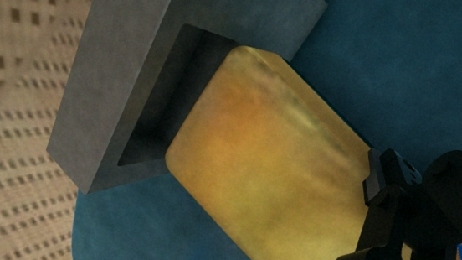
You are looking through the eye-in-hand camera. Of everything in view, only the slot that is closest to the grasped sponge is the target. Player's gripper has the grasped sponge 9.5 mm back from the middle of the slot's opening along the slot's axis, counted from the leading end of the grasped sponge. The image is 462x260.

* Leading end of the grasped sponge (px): (215, 104)
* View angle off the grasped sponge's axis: 66°

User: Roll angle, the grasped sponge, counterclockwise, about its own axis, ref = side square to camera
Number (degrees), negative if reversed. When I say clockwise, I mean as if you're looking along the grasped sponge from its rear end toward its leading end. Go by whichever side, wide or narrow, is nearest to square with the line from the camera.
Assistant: +29
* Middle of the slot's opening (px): (178, 104)

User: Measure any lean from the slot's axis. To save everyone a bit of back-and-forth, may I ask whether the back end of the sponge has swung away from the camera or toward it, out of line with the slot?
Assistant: Away
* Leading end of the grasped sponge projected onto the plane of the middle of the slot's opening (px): (202, 90)

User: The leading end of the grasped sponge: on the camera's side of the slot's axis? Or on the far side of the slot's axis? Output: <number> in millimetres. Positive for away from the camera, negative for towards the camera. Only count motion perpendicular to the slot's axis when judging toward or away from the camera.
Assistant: +4

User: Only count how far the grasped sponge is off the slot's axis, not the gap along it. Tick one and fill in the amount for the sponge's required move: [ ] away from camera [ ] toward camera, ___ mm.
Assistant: Toward camera, 4 mm

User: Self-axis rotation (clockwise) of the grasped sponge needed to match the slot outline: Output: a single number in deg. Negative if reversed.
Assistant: +1
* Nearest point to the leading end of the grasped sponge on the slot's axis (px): (192, 118)
